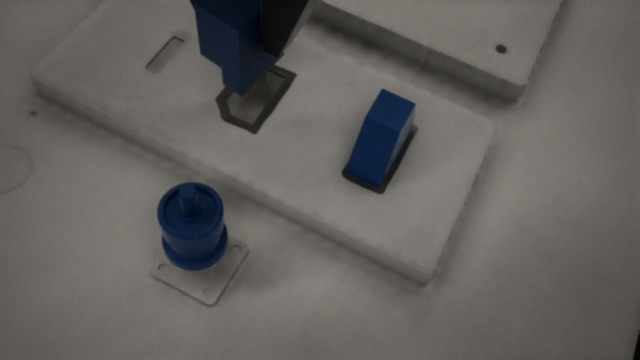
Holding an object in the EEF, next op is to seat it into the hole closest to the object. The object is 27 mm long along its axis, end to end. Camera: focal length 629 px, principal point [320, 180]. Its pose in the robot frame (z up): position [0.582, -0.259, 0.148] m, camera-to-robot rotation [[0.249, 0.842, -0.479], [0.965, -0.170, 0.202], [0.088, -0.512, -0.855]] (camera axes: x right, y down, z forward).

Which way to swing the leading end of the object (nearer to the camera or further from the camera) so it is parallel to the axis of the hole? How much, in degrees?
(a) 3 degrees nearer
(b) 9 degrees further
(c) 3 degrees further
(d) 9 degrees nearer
a
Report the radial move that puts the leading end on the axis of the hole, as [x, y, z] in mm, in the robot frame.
[-2.5, 1.0, 0.0]
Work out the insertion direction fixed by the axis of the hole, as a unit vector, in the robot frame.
[0.00, 0.00, -1.00]
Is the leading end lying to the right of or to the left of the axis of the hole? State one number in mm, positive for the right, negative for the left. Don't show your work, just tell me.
-0.6
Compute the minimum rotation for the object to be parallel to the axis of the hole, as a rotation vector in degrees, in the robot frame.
[-1, -3, 0]
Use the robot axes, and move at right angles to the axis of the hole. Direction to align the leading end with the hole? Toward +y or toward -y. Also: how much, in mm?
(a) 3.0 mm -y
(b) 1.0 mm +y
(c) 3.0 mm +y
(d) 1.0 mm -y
b
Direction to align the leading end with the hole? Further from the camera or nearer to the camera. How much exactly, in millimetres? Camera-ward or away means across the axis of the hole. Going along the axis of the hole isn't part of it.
further, 2.6 mm
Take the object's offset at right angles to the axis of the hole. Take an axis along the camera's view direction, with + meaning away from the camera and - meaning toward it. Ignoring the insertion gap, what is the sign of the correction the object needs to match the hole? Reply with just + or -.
+
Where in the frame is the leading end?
[250, 67]
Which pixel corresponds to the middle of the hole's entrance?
[253, 92]
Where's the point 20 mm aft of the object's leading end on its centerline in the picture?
[249, 10]
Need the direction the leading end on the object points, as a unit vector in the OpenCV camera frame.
[-0.08, 0.47, 0.88]
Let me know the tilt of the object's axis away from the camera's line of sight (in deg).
38 degrees
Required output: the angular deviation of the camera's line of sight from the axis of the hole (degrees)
39 degrees
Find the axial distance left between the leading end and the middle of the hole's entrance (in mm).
13.3 mm
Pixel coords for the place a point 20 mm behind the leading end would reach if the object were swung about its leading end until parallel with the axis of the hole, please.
[250, 6]
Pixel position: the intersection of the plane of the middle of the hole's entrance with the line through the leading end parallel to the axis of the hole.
[251, 100]
